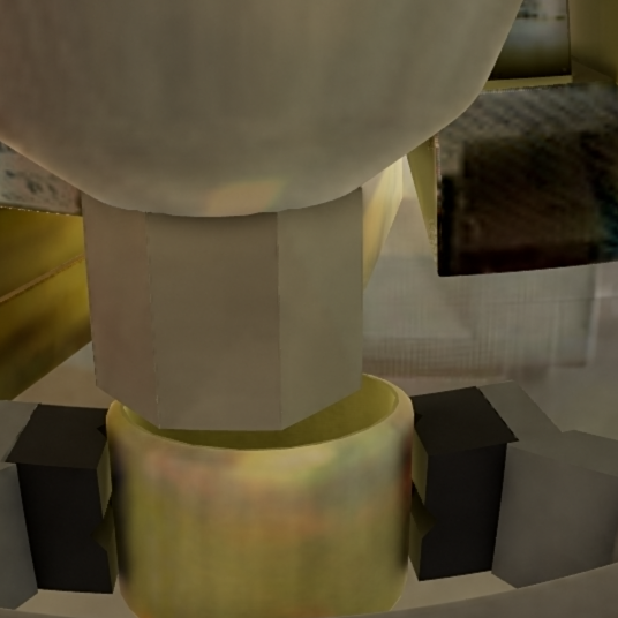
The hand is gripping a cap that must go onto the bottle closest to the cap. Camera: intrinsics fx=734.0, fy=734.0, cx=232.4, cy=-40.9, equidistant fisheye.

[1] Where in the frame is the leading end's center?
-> [259, 400]
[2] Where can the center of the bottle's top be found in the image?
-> [231, 368]
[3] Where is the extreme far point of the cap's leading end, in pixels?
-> [255, 362]
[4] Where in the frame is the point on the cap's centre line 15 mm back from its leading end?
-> [262, 514]
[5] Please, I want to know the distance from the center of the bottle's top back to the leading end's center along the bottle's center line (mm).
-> 5.7 mm
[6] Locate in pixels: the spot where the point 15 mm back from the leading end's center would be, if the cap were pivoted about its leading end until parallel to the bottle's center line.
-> [262, 503]
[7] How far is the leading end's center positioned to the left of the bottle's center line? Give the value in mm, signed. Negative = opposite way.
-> -2.9
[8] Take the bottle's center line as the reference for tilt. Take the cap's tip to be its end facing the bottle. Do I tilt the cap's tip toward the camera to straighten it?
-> Yes.
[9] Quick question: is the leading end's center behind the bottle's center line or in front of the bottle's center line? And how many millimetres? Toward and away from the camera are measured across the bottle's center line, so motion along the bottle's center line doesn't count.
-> Behind, 2.7 mm
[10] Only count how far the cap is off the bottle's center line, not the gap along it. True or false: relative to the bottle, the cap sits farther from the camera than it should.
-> True
